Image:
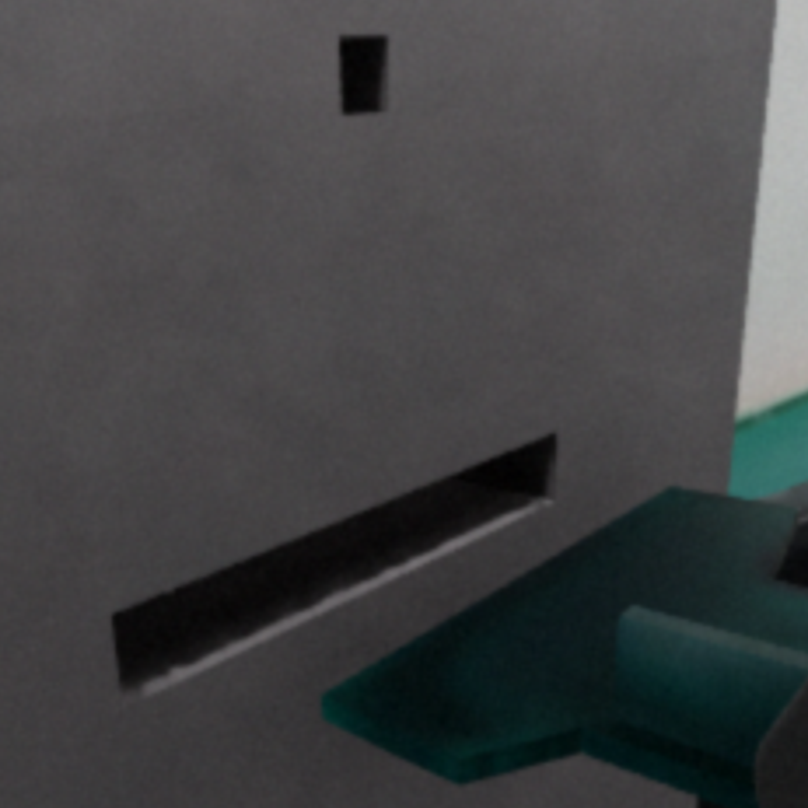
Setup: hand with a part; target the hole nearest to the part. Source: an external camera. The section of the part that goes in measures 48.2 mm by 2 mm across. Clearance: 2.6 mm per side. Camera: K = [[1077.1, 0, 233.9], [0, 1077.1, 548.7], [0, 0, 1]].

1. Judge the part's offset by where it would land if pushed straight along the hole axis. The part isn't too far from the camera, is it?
Yes, it is.

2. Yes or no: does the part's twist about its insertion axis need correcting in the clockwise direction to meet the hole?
Yes
